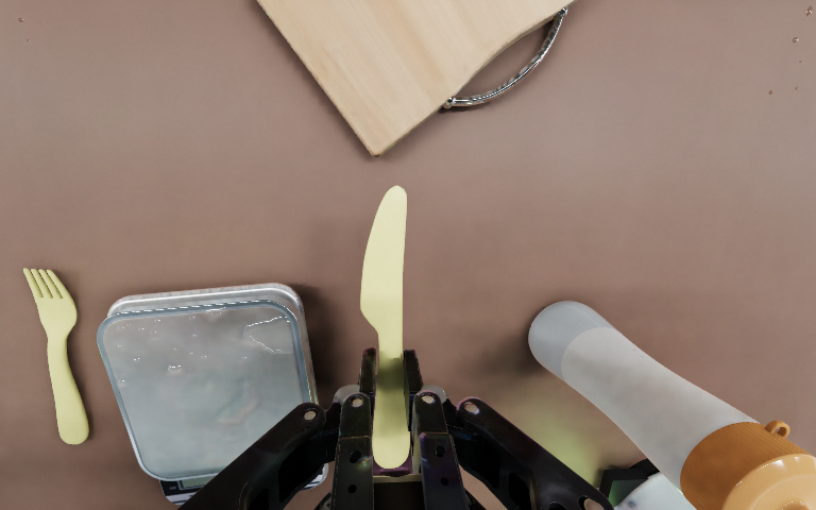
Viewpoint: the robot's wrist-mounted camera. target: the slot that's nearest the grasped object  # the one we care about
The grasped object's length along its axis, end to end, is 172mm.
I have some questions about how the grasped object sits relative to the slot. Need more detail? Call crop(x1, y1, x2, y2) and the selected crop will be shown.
crop(310, 370, 450, 510)
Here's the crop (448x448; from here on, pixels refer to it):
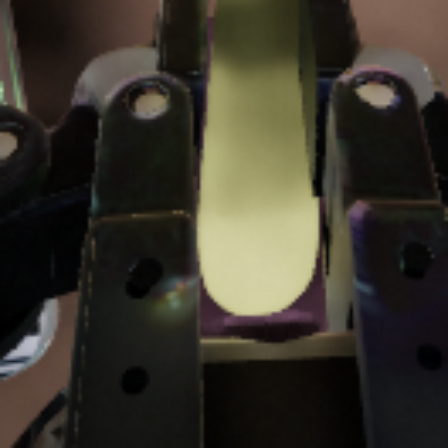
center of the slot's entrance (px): (258, 330)
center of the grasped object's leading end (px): (258, 311)
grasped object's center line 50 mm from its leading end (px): (259, 90)
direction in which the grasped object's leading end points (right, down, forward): [-0.02, 0.98, 0.21]

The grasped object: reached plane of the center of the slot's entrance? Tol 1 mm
yes
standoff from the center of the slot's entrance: 0 mm
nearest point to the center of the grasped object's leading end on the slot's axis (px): (258, 329)
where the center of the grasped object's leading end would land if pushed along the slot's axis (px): (258, 311)

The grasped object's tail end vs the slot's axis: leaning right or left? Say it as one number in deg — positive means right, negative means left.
0

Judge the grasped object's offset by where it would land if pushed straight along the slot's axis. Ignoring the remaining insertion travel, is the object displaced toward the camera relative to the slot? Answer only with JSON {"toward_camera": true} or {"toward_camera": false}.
{"toward_camera": false}

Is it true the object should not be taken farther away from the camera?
Yes
